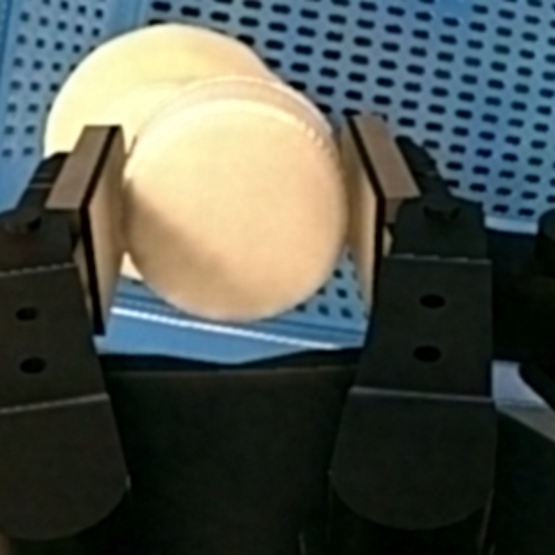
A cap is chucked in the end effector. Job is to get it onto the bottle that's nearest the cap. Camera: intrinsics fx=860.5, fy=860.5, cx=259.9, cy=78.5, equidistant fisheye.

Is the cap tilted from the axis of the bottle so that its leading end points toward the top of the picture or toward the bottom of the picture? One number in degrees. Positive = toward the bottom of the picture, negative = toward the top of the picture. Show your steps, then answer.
Leading end at (234, 179)
20 mm back along its center line: (234, 218)
If it were straight, that would be at (236, 195)
The difference has a component of 23.1 px toward the bottom of the picture
At about 6.09 px/mm, that's 23.1 / 6.09 = 3.8 mm
Its rear end leans asin(3.8 / 20) = 11° that way, so its leading end points toward the top of the picture
=> -11
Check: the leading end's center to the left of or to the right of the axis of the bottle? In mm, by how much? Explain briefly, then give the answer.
Leading end at (234, 179), bottle at (165, 173)
Gap along the axis ≈ 20.5 mm
Pushed straight on, it lands at (233, 166)
Its miss has a component of 68.0 px right
Scale that way ≈ 4.81 px/mm
Offset = 68.0 / 4.81 = 14.1 mm
=> right, 14.1 mm
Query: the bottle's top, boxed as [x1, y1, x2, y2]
[83, 90, 247, 253]
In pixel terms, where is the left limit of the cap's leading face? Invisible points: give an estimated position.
(125, 178)
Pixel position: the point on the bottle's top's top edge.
(164, 89)
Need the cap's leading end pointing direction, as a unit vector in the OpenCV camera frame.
[-0.03, -0.20, 0.98]
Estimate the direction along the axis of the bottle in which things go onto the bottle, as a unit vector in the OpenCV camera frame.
[-0.04, -0.02, 1.00]
